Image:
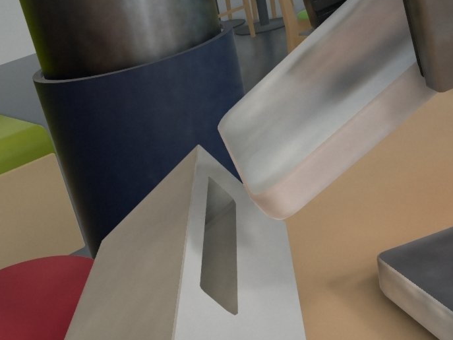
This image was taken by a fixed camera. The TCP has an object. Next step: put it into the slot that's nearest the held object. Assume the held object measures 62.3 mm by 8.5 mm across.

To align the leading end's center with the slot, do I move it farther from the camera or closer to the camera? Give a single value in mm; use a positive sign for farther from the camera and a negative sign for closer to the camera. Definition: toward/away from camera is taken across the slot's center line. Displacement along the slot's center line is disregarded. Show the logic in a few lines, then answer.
Leading end at (240,168), slot at (220,236)
Gap along the axis ≈ 18.1 mm
Pushed straight in, it lands at (190,215)
Its miss has a component of 8.3 px closer to the camera
Scale that way ≈ 1.31 px/mm
Offset = 8.3 / 1.31 = 6.3 mm
So: 6.3

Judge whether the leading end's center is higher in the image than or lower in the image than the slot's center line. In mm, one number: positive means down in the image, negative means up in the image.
-9.4

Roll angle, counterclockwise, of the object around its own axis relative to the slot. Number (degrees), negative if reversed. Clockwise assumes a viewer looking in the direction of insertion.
5

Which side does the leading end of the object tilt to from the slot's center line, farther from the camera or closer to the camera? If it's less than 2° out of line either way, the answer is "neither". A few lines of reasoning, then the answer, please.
If it were straight, the object would be seen about 76° from end-on
It's seen about 84° from end-on
Its back end leans 84 - 76 = 8° farther from the camera, so its leading end points closer to the camera
So: Closer
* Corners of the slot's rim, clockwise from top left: (208,175), (235,200), (238,320), (199,288)
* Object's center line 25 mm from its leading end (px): (318,98)
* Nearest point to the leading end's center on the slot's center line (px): (270,191)
